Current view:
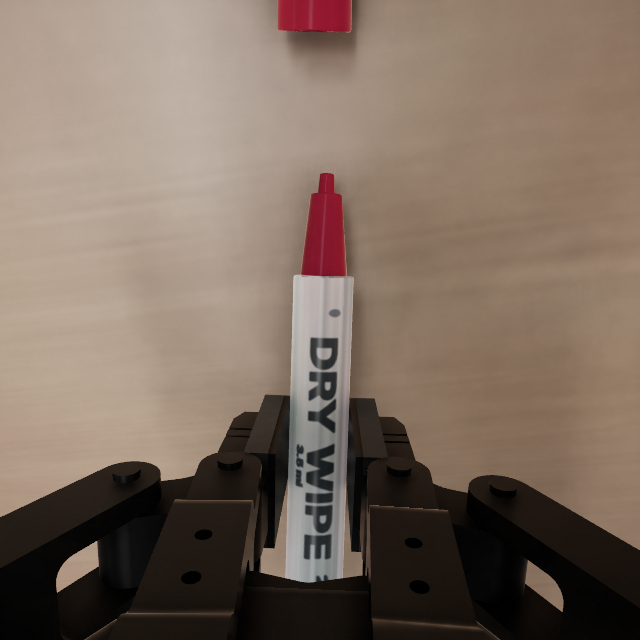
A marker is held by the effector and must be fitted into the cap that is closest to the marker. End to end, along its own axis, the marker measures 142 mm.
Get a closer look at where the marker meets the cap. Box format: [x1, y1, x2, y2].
[190, 0, 510, 320]
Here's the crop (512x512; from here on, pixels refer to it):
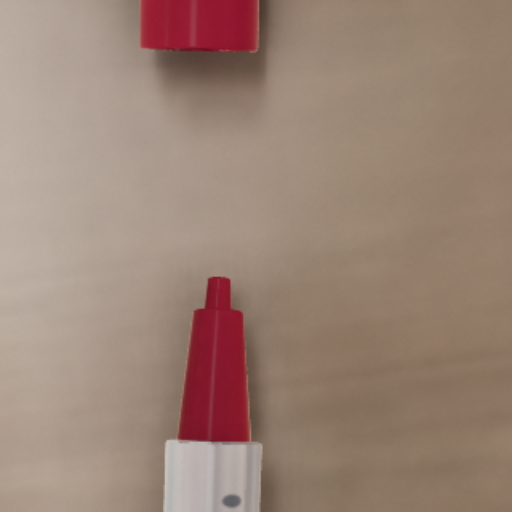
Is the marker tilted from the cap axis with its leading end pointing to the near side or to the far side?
Far side
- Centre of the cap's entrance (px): (198, 50)
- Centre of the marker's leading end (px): (219, 278)
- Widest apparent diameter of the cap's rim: 102 px
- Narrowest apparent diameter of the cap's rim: 1 px
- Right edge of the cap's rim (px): (249, 51)
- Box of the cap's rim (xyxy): [148, 49, 249, 51]
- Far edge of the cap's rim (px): (199, 51)
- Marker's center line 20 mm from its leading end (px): (215, 406)
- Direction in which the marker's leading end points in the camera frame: [0.03, -1.00, -0.09]
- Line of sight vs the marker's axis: 81°
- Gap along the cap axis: 32 mm
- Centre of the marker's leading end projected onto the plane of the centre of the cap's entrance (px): (224, 51)
